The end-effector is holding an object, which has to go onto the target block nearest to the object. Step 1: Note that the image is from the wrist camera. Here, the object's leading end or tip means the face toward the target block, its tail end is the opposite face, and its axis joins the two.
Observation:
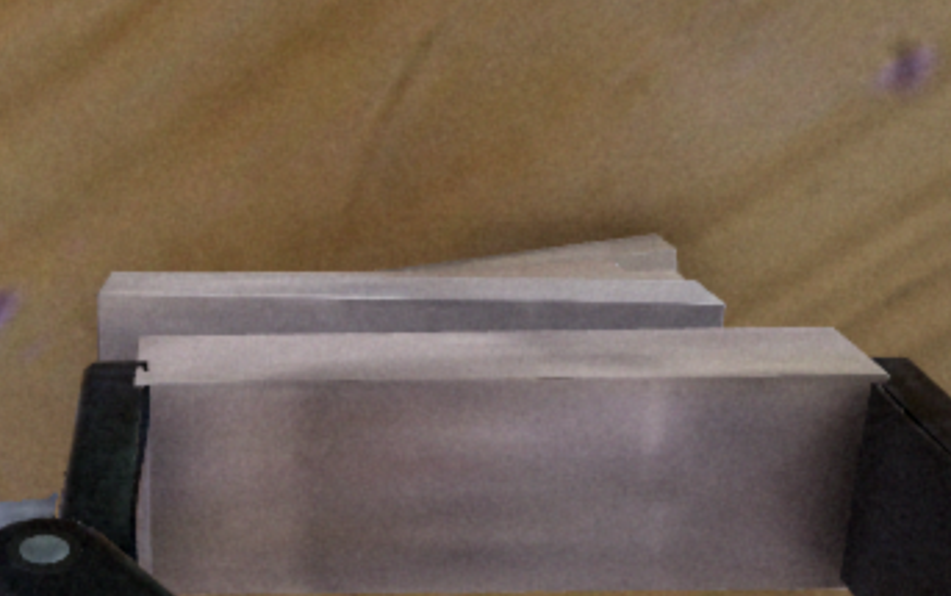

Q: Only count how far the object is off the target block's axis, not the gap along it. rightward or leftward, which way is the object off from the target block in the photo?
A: rightward
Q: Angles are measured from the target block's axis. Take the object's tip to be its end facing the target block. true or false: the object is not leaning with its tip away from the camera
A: true
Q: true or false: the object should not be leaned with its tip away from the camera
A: false
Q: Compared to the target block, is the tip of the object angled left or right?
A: Left.
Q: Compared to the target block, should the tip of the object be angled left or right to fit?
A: Right.
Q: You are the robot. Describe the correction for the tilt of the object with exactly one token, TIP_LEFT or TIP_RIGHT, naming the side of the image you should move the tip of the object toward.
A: TIP_RIGHT
